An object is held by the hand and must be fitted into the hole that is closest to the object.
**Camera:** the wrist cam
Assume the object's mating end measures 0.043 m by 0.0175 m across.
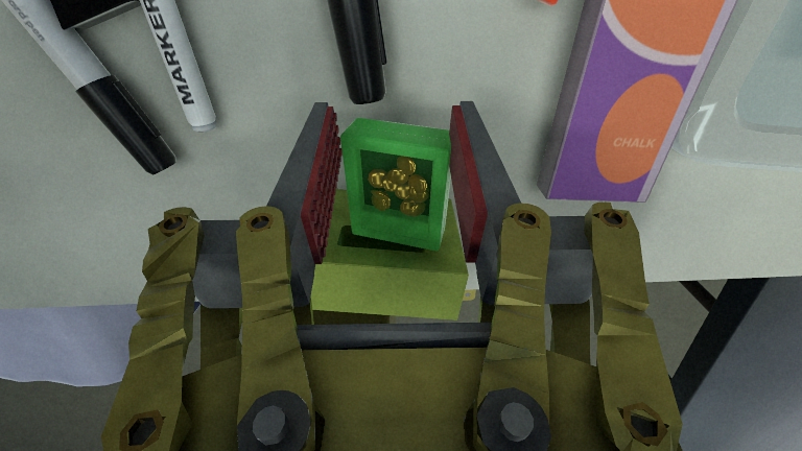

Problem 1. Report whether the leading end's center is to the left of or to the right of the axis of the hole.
right
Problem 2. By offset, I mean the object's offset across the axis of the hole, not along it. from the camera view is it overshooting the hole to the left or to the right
to the right
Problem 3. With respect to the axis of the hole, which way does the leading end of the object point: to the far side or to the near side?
far side
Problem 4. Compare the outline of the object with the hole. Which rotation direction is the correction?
Counterclockwise
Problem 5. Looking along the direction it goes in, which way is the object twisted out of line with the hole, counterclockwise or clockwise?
It's twisted 15° clockwise out of line.
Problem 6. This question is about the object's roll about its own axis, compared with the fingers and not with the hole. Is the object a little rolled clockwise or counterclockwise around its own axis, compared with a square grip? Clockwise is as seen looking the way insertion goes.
clockwise
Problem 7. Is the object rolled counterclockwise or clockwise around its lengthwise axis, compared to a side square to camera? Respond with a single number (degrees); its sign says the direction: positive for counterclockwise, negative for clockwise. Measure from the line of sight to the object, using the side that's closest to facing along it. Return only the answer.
-16
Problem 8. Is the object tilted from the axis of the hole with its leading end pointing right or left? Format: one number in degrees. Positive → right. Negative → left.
5
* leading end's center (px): (398,232)
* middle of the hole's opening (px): (384,238)
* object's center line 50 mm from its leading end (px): (398,140)
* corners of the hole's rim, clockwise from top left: (342,224), (427,231), (429,253), (336,245)
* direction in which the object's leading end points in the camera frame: [0.00, 0.74, 0.68]
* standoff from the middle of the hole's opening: 4 mm
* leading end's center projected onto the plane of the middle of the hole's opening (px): (397,239)
